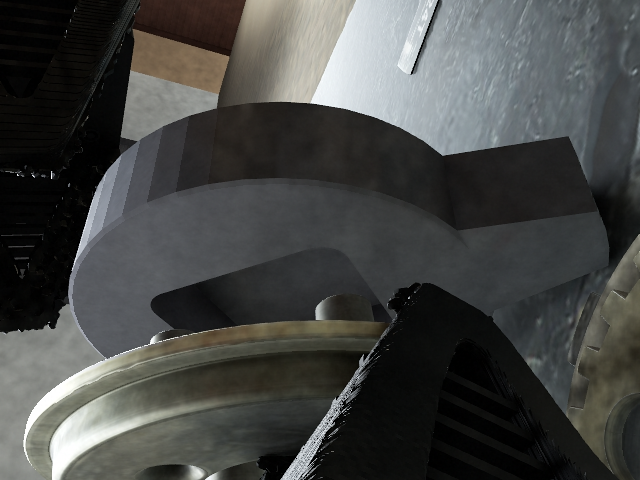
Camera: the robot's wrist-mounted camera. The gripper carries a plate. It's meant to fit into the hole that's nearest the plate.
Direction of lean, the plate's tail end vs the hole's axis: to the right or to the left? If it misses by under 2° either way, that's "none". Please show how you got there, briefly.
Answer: Leading end at (284, 359)
20 mm back along its center line: (289, 439)
If it were straight, that would be at (282, 438)
The difference has a component of 6.8 px to the right
At about 4.4 px/mm, that's 6.8 / 4.4 = 1.5 mm
Its tail end leans asin(1.5 / 20) = 4° that way, so its leading end points to the left
Final answer: Right

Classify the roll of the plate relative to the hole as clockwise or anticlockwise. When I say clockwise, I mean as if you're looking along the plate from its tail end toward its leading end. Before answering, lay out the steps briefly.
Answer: Across its leading end, its midline runs from (188, 378) to (385, 340)
Matched to the hole, that would run from (197, 385) to (380, 331)
So it's rolled about 11° clockwise
Final answer: Clockwise

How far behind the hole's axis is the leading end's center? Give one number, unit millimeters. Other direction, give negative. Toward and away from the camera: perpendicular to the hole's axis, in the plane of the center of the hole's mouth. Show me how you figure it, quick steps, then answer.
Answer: Leading end at (284, 359), hole at (284, 326)
Gap along the axis ≈ 13.4 mm
Pushed straight in, it lands at (285, 313)
Its miss has a component of 12.6 px toward the viewer
Scale that way ≈ 2.03 px/mm
Offset = 12.6 / 2.03 = 6.2 mm
Final answer: -6.2

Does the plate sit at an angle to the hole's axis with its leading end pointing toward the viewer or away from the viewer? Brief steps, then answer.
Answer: If it were straight, the plate would be seen about 61° from end-on
It's seen about 64° from end-on
Its tail end leans 64 - 61 = 3° away from the viewer, so its leading end points toward the viewer
Final answer: Toward

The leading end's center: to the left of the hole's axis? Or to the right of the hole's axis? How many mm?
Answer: 0.1 mm right

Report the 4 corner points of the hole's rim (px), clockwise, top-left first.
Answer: (138, 300), (336, 240), (413, 349), (247, 388)

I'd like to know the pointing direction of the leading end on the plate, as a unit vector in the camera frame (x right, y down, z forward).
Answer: [-0.09, -0.80, 0.59]
